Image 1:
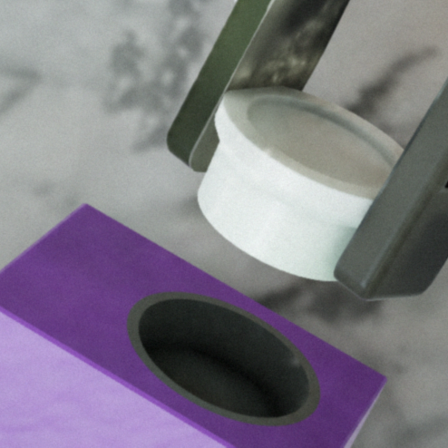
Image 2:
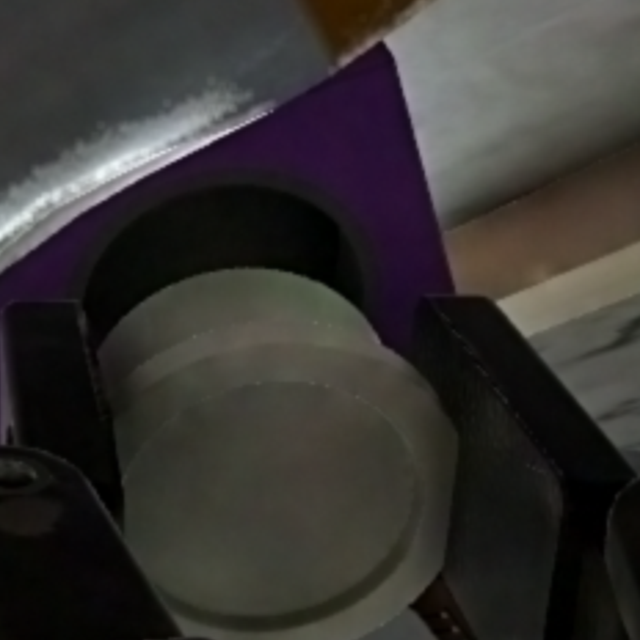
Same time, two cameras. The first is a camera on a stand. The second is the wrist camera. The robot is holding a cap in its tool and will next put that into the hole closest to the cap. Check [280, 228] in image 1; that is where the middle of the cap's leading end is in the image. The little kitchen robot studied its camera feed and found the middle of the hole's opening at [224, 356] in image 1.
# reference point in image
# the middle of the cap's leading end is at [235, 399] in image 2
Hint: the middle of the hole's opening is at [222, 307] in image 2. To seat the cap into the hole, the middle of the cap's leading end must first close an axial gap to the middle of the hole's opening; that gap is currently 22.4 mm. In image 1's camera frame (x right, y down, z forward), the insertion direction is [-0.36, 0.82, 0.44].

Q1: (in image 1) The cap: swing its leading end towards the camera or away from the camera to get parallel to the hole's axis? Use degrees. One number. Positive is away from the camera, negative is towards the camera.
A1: 2.1

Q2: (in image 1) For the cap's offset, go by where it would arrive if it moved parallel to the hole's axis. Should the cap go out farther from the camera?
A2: No

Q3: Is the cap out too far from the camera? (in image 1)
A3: Yes
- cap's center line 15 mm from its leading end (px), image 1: [319, 149]
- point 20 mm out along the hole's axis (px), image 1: [273, 257]
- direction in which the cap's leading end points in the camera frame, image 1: [-0.37, 0.84, 0.41]
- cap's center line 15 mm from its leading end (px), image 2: [265, 498]
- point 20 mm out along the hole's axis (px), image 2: [262, 421]
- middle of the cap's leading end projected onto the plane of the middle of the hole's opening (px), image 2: [193, 273]
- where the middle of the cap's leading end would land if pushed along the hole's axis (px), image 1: [225, 338]
